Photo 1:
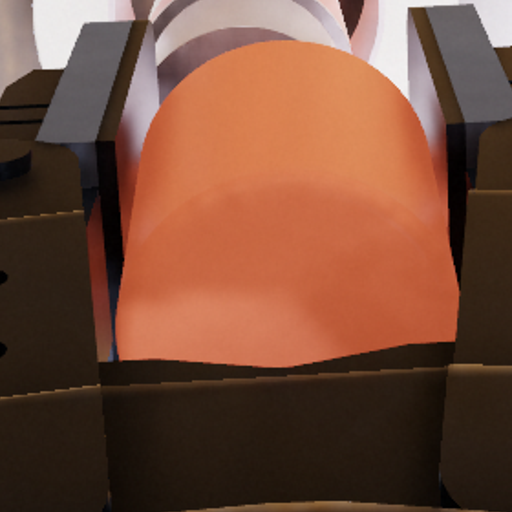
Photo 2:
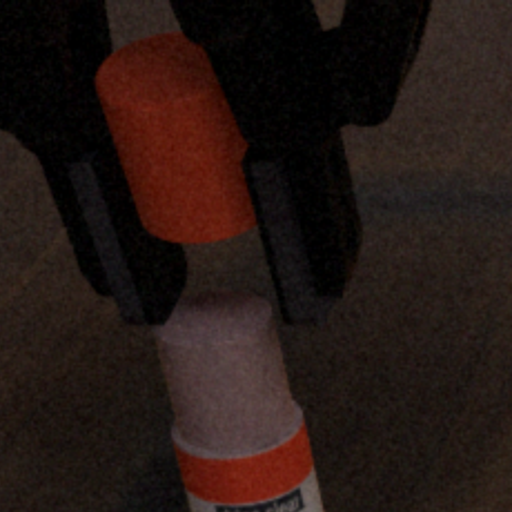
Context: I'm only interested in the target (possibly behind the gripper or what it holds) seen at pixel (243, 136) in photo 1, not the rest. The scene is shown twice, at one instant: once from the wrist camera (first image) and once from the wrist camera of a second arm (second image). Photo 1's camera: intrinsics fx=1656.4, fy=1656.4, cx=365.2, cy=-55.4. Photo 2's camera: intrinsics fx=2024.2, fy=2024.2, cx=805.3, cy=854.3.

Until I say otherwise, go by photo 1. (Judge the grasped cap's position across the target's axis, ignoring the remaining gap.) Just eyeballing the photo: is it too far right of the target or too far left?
It's too far right.
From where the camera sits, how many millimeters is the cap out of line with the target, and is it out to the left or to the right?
4.1 mm, to the right
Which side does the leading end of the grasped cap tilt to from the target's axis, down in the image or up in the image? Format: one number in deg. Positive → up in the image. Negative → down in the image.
9
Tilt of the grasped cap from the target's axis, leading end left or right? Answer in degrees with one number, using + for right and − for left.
0
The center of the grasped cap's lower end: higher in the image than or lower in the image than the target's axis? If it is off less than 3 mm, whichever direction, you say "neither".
neither
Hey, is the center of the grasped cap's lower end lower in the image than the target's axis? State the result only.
no
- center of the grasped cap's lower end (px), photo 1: (285, 176)
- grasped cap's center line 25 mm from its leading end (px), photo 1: (289, 313)
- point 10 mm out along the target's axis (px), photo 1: (243, 162)
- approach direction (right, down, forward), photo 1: [-0.07, -0.14, 0.99]
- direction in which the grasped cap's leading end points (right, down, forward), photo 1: [-0.06, -0.29, 0.95]
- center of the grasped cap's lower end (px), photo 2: (209, 203)
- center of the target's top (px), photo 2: (212, 317)
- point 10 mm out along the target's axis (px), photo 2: (200, 270)
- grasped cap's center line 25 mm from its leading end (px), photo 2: (172, 84)
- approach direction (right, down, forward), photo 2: [0.02, 0.75, 0.66]
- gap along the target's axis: 23.0 mm
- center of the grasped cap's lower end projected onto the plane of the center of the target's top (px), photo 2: (234, 313)
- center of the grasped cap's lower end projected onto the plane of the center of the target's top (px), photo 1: (282, 116)
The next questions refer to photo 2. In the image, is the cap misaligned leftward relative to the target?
No
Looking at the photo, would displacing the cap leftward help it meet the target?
Yes
